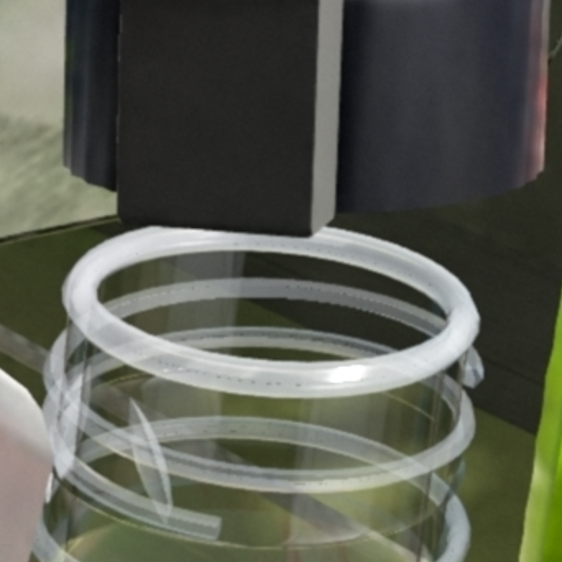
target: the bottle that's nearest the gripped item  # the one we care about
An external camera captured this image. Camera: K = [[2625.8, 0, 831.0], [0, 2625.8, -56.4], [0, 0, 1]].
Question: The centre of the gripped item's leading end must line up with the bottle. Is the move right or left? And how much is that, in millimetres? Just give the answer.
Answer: Left, 1.3 mm

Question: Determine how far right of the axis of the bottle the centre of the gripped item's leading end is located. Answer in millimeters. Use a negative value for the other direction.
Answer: +1.3

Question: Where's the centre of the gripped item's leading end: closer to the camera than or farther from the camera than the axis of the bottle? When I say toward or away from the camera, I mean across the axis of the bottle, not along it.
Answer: Farther

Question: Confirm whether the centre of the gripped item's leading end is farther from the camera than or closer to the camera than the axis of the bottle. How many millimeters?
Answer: Farther, 11.2 mm

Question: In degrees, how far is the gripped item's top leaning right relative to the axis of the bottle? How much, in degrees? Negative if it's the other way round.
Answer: -4.9

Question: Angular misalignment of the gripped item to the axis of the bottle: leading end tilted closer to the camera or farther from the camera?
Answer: Closer

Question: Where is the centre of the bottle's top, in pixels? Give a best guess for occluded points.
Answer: [276, 287]

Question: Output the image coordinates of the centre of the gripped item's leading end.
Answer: [307, 159]

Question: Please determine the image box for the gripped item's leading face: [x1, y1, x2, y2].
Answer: [63, 113, 542, 213]

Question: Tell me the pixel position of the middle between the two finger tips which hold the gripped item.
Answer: [276, 123]

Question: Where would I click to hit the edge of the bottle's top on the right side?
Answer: [480, 305]

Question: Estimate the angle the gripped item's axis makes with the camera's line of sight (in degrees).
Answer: 77.8°

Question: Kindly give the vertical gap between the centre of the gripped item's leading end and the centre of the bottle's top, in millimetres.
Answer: 7.5 mm

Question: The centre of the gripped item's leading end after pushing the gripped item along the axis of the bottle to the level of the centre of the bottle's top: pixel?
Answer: [297, 242]
